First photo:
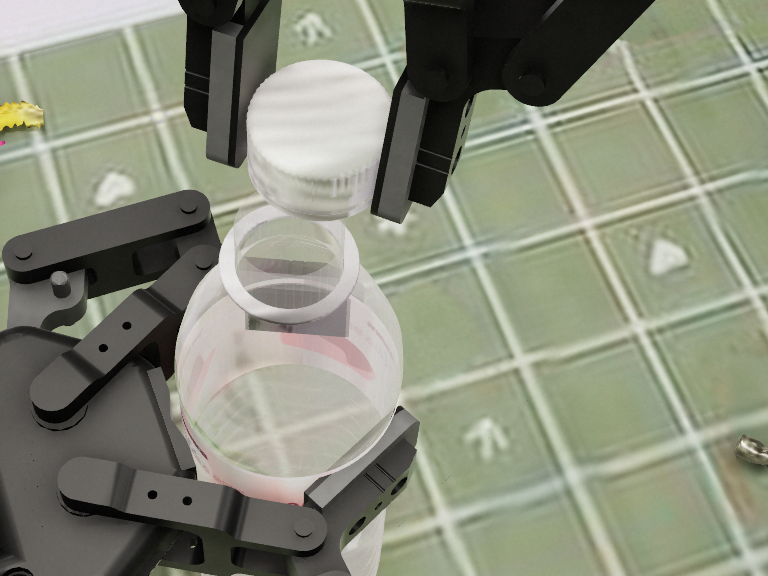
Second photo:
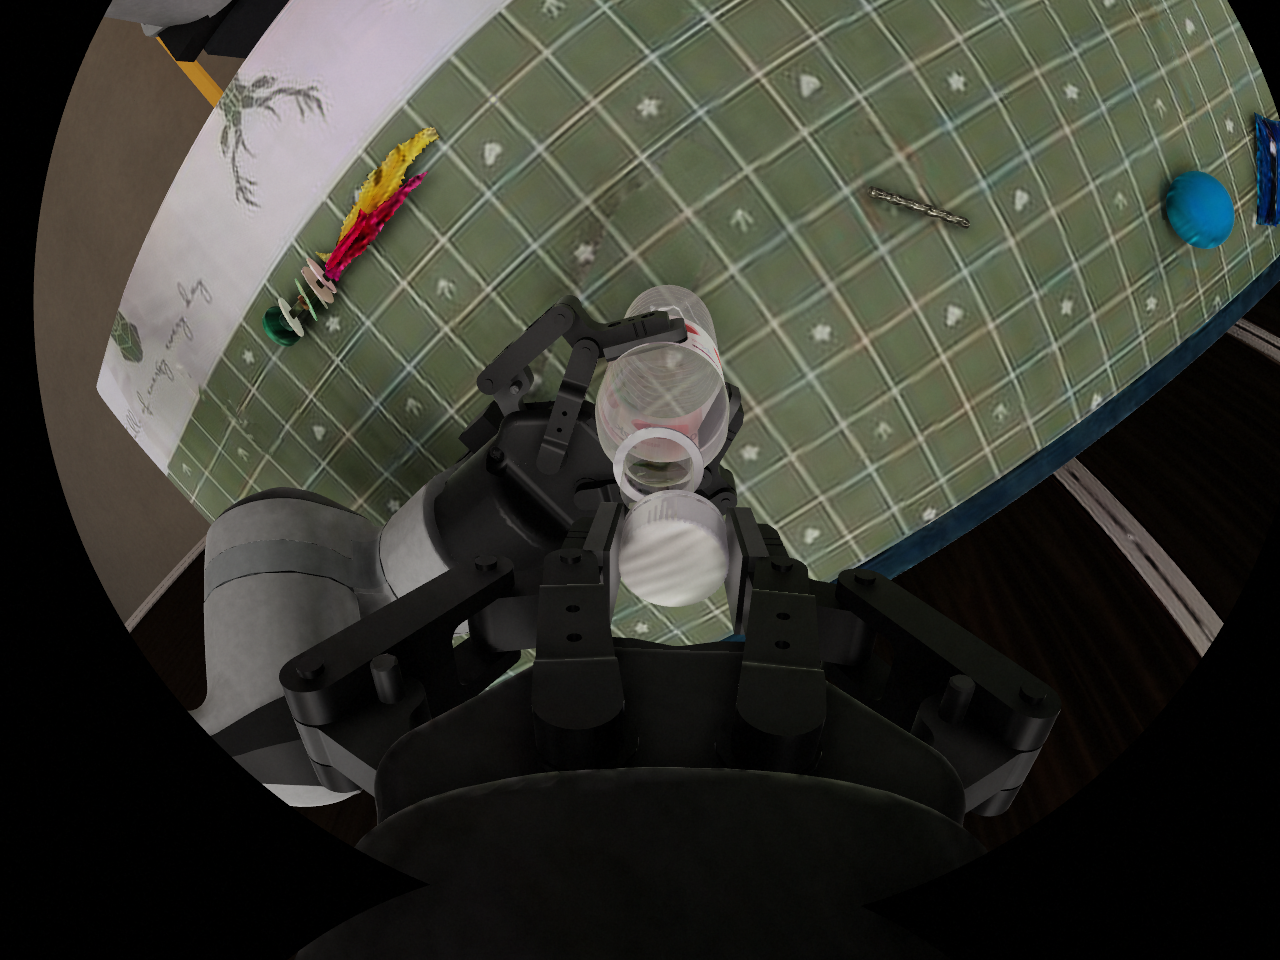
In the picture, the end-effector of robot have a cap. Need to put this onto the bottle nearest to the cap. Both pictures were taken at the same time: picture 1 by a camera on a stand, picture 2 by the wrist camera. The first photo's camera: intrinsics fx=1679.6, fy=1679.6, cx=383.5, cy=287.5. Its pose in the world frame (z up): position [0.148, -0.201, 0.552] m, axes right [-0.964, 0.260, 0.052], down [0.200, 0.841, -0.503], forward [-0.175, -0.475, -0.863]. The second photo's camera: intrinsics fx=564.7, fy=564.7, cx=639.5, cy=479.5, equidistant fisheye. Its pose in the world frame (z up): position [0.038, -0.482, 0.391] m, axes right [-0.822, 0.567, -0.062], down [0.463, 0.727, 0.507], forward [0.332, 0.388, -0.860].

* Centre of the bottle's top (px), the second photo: (658, 469)
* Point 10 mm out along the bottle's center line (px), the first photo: (289, 238)
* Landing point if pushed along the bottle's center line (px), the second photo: (675, 465)
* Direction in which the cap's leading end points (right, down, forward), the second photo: [0.07, -0.49, 0.87]
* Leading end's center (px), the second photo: (674, 534)
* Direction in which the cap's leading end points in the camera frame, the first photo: [-0.05, 0.52, 0.85]
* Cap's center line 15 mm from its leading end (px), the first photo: (321, 118)
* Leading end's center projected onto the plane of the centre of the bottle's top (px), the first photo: (316, 263)
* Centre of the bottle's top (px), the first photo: (289, 261)
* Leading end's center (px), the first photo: (320, 161)
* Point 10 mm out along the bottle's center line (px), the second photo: (657, 483)
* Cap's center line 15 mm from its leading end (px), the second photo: (673, 565)
